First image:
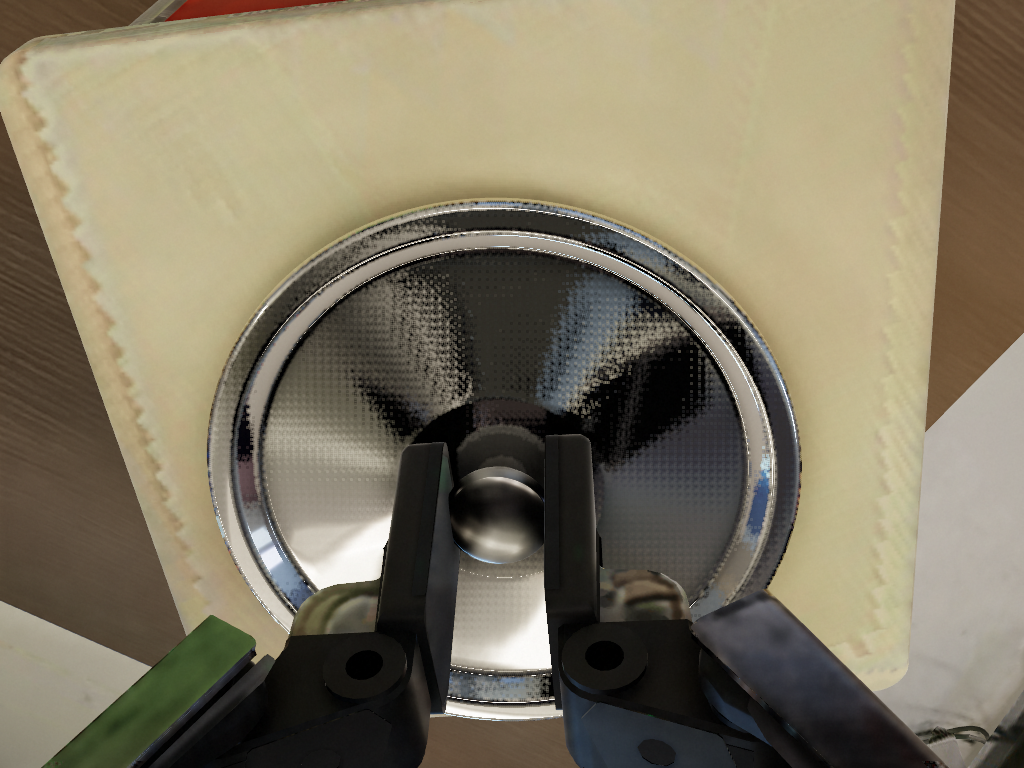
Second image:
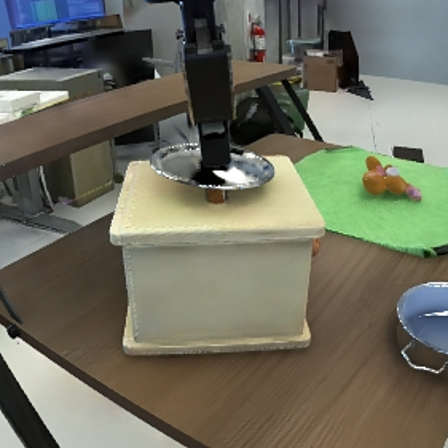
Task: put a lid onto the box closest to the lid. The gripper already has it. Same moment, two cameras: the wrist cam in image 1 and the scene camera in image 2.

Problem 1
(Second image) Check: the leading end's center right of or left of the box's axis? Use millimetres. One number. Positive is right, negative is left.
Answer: -0.2
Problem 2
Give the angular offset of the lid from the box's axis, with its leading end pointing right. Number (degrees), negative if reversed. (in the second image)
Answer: -6
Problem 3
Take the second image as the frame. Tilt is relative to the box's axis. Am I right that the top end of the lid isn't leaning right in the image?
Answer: No
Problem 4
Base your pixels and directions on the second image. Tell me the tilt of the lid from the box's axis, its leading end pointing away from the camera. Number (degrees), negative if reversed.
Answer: 0
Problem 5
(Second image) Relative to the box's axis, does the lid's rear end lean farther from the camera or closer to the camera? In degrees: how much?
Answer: 0°
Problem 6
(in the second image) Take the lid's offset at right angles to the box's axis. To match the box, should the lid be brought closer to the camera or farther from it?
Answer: Closer
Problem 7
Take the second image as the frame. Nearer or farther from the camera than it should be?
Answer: farther
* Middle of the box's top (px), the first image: (511, 420)
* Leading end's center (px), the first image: (502, 478)
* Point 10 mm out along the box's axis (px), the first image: (509, 452)
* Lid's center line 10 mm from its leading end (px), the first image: (499, 509)
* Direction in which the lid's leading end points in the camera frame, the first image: [0.05, -0.42, 0.90]
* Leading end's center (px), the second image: (212, 166)
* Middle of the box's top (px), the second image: (213, 187)
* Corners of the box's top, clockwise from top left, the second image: (129, 160), (288, 154), (328, 226), (107, 234)
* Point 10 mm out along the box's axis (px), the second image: (212, 176)
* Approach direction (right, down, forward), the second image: [0.05, 0.89, 0.45]
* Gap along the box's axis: 17.4 mm
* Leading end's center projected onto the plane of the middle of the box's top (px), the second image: (213, 187)
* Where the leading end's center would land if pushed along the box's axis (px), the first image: (506, 421)
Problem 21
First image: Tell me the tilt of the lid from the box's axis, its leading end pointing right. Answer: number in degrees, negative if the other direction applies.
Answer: 1
